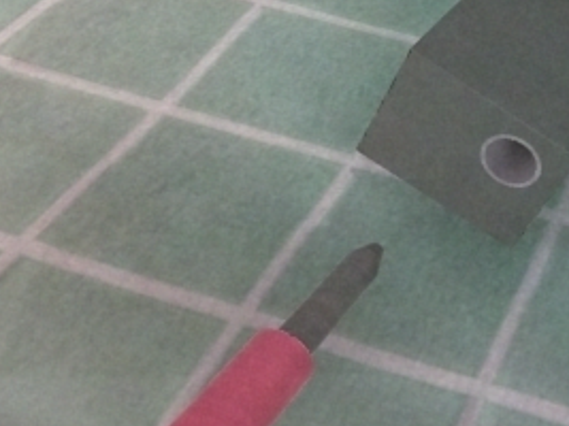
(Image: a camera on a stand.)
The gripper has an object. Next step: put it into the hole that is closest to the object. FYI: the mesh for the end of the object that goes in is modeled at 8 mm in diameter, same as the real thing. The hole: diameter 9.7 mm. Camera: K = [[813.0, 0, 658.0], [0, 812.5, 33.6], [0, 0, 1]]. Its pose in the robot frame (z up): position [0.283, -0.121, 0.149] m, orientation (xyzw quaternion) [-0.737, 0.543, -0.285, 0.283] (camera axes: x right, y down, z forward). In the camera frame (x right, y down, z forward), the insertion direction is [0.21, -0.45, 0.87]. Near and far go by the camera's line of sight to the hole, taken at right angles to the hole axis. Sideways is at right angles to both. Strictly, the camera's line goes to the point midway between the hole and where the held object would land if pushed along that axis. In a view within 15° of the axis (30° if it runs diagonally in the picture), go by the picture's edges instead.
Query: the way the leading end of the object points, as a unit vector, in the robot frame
[0.96, -0.04, -0.28]
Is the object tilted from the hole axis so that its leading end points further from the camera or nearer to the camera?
Further
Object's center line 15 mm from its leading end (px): (307,327)
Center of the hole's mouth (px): (510,161)
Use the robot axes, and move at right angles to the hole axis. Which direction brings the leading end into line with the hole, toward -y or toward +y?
-y
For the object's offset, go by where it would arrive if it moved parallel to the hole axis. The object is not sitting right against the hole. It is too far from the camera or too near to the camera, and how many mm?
Too near to the camera, by 5.7 mm.
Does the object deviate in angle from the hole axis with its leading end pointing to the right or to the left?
Right
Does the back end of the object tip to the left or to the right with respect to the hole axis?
Left
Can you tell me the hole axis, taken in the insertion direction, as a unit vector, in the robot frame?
[0.97, 0.00, -0.23]
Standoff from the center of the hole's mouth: 34.5 mm
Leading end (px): (377,247)
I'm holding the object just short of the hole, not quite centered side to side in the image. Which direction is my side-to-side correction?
Rightward.
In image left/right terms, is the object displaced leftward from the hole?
Yes
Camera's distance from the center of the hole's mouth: 14.8 cm
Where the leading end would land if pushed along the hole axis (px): (480,111)
